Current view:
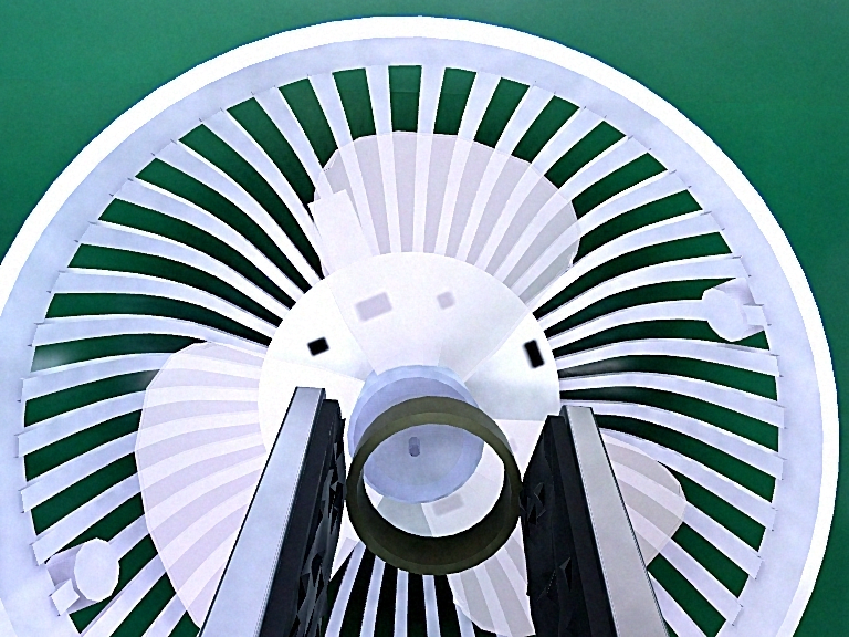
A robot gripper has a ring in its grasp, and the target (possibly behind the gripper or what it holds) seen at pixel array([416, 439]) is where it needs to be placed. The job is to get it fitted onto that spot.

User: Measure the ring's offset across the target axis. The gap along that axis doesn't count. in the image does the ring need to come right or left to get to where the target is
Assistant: left
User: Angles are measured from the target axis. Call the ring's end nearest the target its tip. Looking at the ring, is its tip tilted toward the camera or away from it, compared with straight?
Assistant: toward
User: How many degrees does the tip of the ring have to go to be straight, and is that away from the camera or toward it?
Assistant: 6°, away from the camera
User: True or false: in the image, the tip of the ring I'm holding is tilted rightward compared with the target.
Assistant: True
